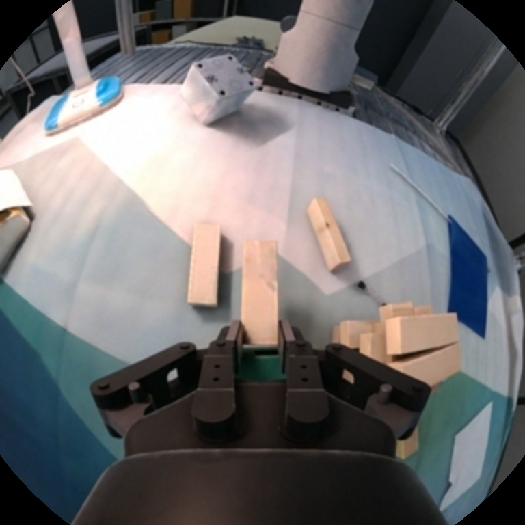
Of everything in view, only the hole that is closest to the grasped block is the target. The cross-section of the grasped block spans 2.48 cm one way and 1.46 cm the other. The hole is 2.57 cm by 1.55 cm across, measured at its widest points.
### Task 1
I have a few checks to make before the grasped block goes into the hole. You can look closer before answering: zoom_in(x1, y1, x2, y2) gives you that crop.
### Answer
zoom_in(190, 200, 380, 390)
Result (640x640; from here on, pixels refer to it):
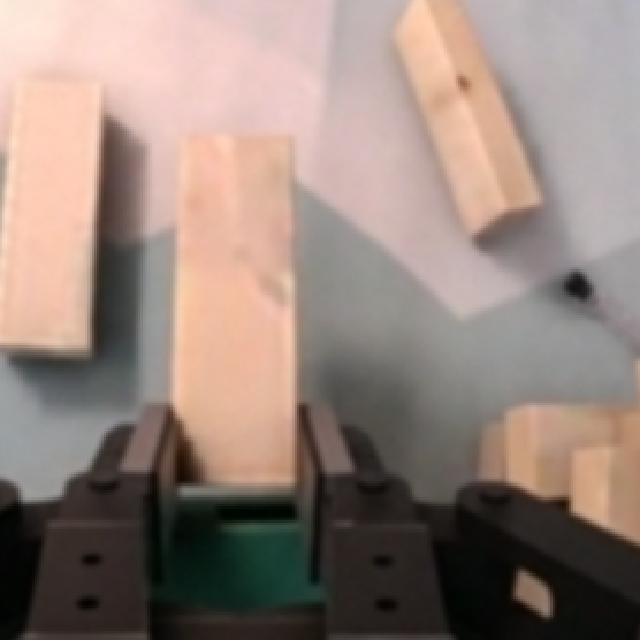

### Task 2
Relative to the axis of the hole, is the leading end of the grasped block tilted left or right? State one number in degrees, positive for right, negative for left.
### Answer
+1

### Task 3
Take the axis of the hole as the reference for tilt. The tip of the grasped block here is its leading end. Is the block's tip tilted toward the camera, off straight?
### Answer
Yes.

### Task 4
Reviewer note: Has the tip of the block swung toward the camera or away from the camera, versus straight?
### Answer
The tip has swung 11° toward the camera.

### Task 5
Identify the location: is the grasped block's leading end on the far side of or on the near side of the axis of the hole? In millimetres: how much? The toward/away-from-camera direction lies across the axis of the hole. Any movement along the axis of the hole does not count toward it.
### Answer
3.6 mm to the near side

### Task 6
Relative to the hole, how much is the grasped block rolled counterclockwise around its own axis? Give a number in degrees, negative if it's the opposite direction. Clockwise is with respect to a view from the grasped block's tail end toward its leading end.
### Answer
-13

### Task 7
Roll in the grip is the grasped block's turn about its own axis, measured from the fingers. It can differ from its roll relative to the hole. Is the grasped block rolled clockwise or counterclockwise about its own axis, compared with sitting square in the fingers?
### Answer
clockwise
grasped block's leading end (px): (236, 486)
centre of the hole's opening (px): (279, 512)
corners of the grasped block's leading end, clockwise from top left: (170, 485), (181, 484), (297, 485), (297, 486)
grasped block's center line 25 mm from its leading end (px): (237, 366)
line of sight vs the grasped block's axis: 89°
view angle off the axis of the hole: 76°
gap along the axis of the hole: 6.4 mm
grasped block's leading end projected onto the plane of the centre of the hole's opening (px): (235, 515)
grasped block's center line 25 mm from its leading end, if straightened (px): (238, 365)
